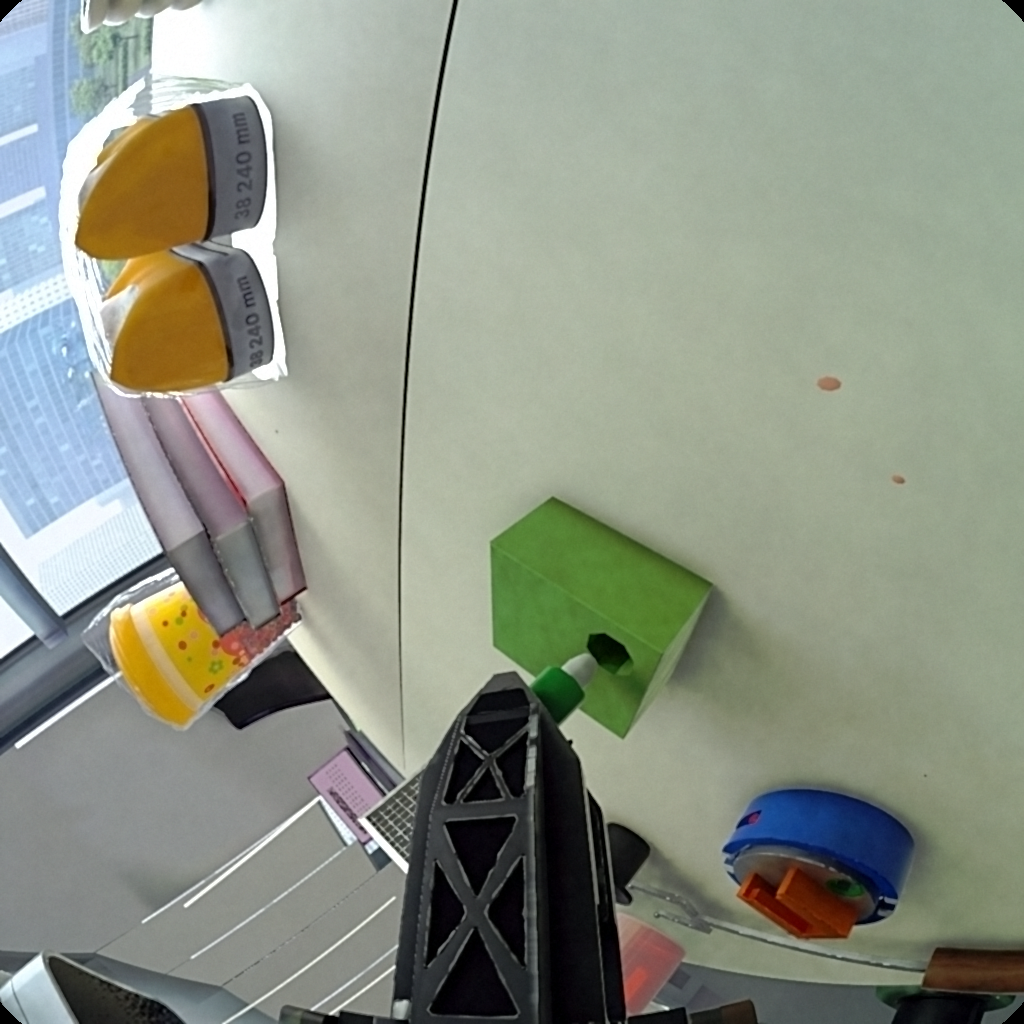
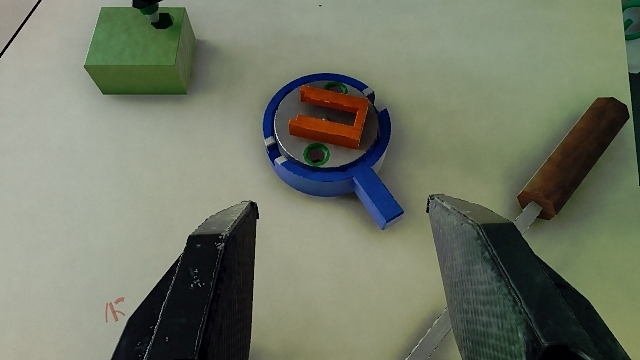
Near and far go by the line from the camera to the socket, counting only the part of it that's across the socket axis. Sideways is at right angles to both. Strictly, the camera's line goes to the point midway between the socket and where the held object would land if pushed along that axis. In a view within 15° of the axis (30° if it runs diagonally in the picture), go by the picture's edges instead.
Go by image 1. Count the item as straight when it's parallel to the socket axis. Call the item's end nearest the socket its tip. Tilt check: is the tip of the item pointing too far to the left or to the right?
right

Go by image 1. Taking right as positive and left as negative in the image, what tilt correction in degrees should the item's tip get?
-2°

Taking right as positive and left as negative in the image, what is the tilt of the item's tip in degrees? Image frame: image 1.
2°

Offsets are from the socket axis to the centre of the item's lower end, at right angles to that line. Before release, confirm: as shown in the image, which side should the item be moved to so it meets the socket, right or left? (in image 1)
Right

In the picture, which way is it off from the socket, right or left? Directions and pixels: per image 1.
left

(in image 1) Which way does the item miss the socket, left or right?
left

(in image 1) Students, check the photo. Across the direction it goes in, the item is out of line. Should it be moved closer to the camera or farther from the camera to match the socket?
Closer

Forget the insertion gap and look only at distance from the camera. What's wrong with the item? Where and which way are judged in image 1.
Too far from the camera.

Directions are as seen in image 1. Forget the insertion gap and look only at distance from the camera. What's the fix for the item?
Move it toward the camera.
